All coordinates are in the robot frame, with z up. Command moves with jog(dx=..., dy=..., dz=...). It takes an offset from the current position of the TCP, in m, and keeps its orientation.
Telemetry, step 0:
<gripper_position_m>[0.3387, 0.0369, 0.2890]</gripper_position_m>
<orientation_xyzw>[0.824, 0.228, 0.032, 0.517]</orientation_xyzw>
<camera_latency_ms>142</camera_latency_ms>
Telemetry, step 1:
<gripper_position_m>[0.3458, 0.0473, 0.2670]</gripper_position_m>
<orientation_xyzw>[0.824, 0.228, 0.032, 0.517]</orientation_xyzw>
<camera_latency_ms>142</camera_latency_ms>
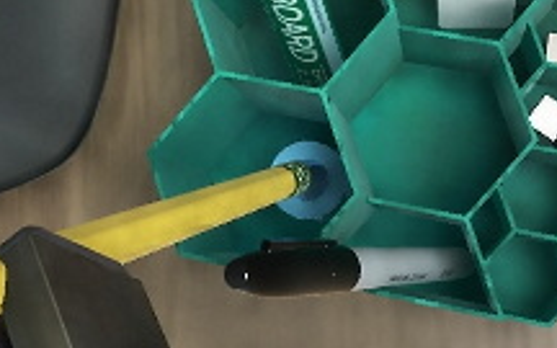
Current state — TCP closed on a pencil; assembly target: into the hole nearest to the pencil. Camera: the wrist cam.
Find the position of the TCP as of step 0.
[0.3387, 0.0369, 0.2890]

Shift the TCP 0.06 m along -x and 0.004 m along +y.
jog(dx=-0.0600, dy=0.0040, dz=0.0000)
